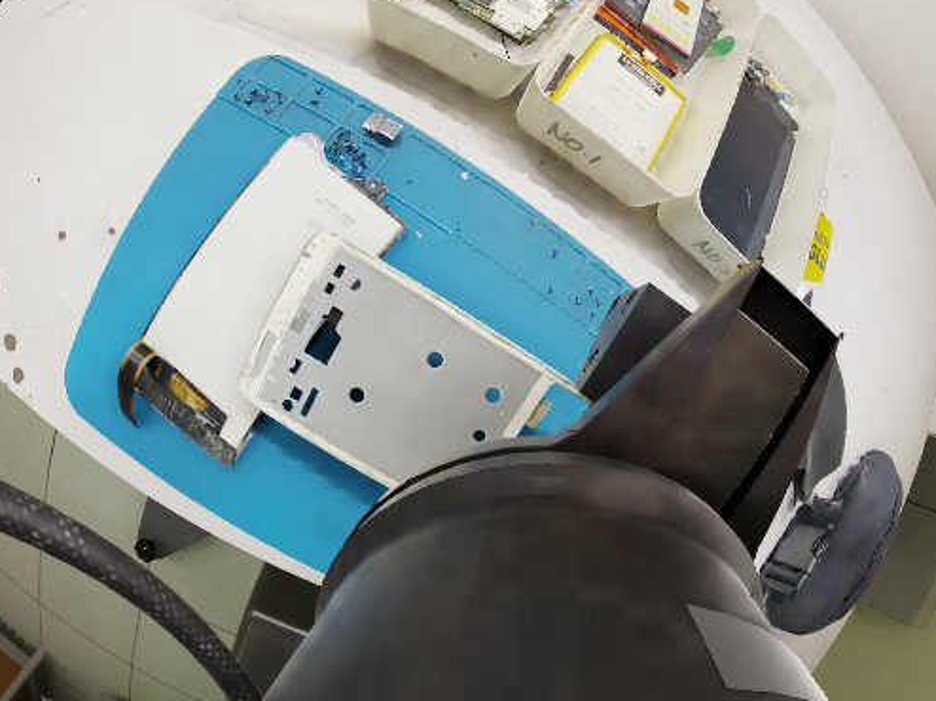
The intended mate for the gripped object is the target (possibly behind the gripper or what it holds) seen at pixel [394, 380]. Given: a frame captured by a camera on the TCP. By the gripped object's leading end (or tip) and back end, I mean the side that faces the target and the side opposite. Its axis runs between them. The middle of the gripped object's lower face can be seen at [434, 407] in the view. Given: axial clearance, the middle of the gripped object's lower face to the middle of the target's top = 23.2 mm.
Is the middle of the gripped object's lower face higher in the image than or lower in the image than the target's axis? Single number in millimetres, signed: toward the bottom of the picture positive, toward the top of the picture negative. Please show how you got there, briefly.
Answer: Leading end at [434, 407], target at [394, 380]
Gap along the axis ≈ 23.2 mm
Pushed straight on, it lands at [427, 397]
Its miss has a component of 19.1 px toward the bottom of the picture
Scale that way ≈ 2.28 px/mm
Offset = 19.1 / 2.28 = 8.4 mm
Answer: 8.4

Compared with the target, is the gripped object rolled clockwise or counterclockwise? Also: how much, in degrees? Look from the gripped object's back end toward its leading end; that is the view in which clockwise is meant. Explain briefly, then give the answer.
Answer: Across its leading end, its midline runs from [275, 309] to [582, 492]
Matched to the target, that would run from [276, 307] to [580, 494]
So it's rolled about 1° counterclockwise
Answer: 1° counterclockwise

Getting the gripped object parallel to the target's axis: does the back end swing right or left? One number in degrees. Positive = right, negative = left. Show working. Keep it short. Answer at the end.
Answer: Leading end at [434, 407]
10 mm back along its center line: [433, 415]
If it were straight, that would be at [437, 412]
The difference has a component of 4.4 px left
At about 2.72 px/mm, that's 4.4 / 2.72 = 1.6 mm
Its back end leans asin(1.6 / 10) = 9° that way, so its leading end points right
Answer: 9

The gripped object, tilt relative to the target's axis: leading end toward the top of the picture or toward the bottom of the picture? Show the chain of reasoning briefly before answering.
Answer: Leading end at [434, 407]
10 mm back along its center line: [433, 415]
If it were straight, that would be at [437, 412]
The difference has a component of 2.4 px toward the bottom of the picture
At about 2.69 px/mm, that's 2.4 / 2.69 = 0.9 mm
Its back end leans asin(0.9 / 10) = 5° that way, so its leading end points toward the top of the picture
Answer: Up
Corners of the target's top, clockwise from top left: [261, 43], [721, 366], [539, 653], [55, 396]
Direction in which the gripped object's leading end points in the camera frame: [-0.10, -0.22, 0.97]
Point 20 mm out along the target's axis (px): [395, 386]
